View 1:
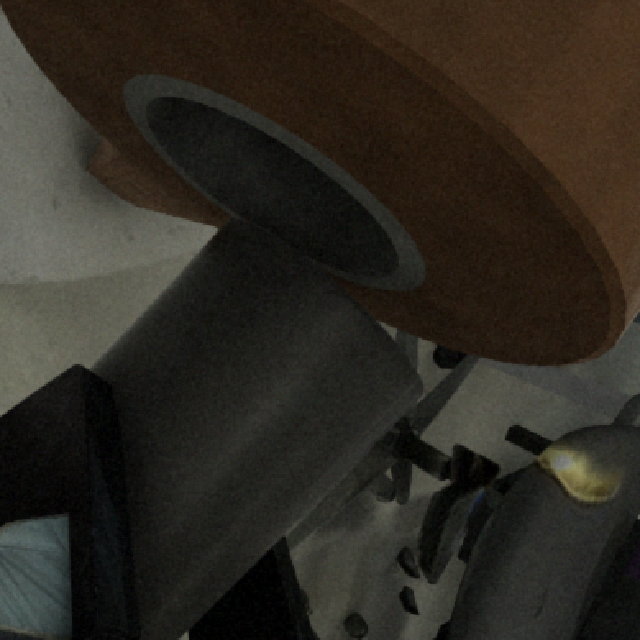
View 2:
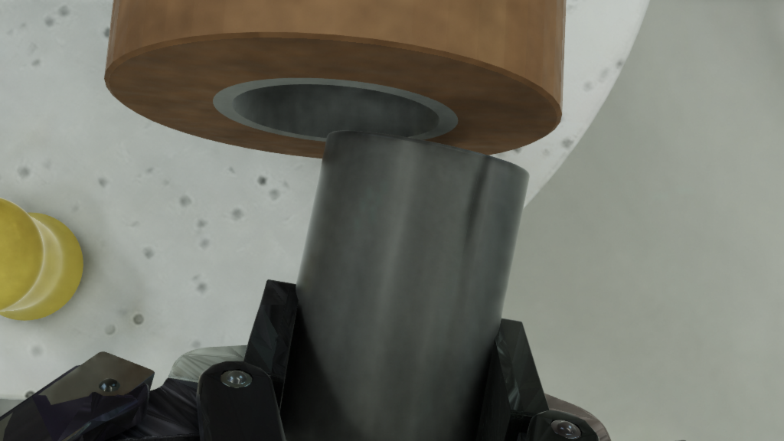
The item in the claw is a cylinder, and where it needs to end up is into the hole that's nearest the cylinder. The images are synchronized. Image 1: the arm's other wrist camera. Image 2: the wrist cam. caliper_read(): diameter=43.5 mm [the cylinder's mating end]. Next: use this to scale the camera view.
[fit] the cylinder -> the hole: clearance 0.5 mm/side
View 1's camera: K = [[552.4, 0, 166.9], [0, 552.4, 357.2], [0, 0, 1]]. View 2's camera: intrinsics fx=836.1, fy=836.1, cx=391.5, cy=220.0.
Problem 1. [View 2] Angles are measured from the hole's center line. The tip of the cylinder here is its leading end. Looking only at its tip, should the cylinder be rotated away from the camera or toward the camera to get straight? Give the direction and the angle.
Away from the camera, 6°
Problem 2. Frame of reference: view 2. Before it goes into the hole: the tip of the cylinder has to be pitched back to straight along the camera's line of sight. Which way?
Away from the lens
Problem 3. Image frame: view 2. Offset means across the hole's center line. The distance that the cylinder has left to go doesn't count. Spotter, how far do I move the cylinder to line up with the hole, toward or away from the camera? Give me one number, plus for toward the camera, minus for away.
-2.8 mm
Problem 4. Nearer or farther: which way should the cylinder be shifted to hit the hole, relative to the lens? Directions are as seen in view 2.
Farther
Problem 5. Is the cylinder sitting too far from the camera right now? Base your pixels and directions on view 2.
No
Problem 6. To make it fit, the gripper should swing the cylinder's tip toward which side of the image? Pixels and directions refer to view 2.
Left
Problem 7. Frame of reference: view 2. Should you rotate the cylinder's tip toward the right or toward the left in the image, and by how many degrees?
Toward the left, 8°
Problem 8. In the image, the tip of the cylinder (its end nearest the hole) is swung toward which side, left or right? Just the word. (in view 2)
right
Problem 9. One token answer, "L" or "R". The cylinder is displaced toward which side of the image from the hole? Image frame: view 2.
R
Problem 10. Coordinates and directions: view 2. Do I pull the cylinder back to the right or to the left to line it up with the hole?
left
